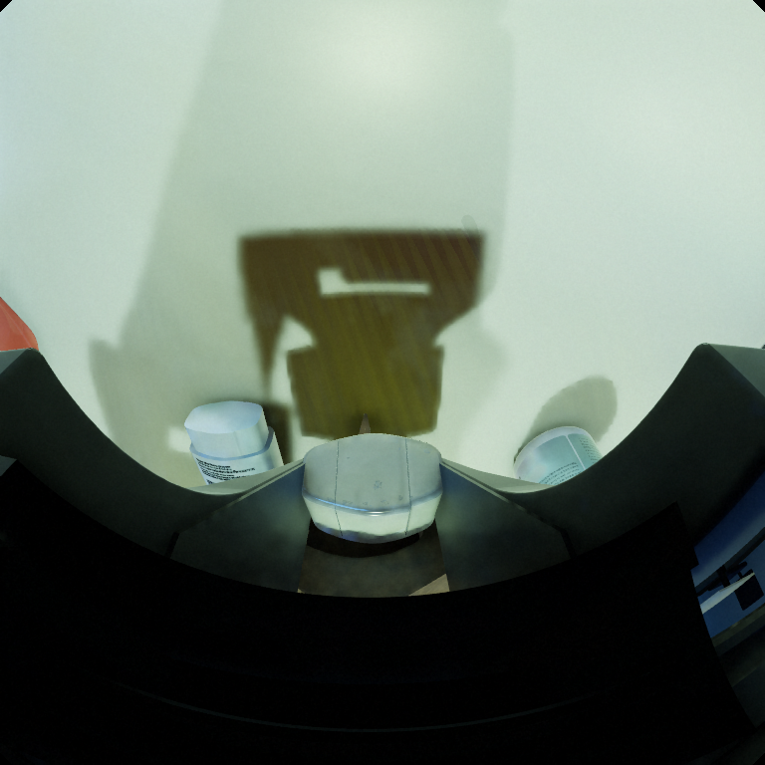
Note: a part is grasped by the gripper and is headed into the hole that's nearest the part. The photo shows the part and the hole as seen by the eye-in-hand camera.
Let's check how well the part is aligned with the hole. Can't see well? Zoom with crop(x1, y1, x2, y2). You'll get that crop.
crop(230, 360, 470, 600)
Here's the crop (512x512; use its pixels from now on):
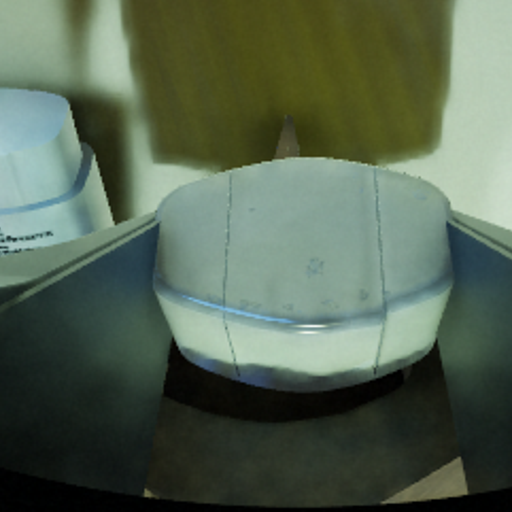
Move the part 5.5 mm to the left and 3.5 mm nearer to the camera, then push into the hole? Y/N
No. Tilt the part's back end 13° further from the camera, pivoting on its leading end. Then make that move, and guide it straight in.
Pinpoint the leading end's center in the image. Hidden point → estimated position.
[305, 310]
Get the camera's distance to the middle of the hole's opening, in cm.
14.0 cm
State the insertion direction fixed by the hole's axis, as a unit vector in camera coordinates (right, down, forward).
[0.02, 0.83, 0.55]
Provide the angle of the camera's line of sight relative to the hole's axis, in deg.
35°
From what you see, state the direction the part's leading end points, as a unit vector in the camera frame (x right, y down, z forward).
[0.00, 0.69, 0.73]
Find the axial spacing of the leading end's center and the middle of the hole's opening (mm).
5.0 mm
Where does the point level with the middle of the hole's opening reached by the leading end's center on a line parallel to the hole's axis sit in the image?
[306, 326]
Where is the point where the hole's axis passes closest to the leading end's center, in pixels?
[275, 328]
